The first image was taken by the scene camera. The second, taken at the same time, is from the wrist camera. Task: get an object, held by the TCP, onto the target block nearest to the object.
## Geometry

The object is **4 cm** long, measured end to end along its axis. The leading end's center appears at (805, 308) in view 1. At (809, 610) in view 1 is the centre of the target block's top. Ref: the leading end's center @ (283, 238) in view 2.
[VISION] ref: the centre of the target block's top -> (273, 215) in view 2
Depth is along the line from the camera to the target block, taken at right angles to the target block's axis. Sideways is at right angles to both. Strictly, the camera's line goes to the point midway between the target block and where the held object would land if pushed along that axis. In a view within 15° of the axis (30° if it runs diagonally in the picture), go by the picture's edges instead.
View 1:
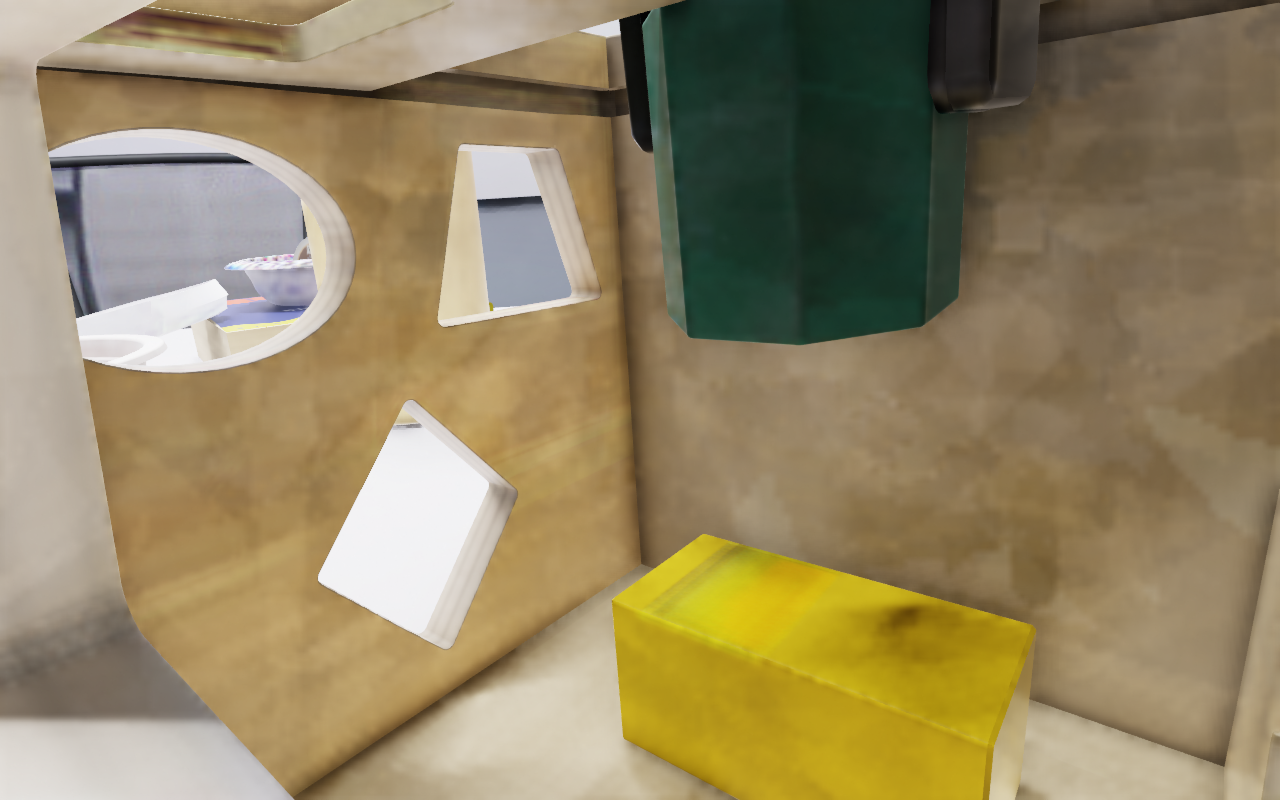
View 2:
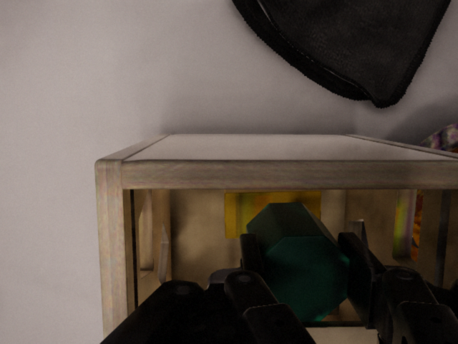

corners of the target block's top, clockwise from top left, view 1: (607, 598), (702, 530), (1039, 623), (993, 746)
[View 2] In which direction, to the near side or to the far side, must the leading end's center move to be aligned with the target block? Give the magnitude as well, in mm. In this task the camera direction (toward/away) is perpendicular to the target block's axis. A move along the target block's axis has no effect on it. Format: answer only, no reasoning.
2.1 mm to the far side
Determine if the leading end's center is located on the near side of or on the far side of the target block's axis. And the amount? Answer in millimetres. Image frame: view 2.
2.1 mm to the near side
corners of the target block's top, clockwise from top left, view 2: (224, 192), (321, 190), (320, 236), (225, 239)
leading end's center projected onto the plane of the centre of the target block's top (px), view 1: (804, 602)
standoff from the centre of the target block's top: 47.5 mm
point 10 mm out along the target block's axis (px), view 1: (810, 553)
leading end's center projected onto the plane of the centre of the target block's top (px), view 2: (270, 212)
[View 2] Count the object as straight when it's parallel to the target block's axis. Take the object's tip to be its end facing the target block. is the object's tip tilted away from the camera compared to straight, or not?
no
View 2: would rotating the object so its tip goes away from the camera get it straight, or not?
yes
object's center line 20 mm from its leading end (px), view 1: (799, 161)
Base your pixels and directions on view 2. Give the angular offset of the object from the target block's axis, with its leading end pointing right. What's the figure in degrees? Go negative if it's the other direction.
2
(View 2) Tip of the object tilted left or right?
Right
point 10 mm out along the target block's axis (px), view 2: (275, 219)
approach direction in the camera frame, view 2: [-0.03, -0.16, 0.99]
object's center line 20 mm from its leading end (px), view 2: (291, 256)
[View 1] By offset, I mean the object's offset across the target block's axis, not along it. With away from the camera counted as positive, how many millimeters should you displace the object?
-2.1 mm
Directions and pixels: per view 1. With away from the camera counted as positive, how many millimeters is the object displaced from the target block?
2.1 mm
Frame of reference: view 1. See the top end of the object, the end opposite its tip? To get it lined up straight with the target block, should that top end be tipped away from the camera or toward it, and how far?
Away from the camera, 4 degrees.
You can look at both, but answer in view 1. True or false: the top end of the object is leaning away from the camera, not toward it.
False
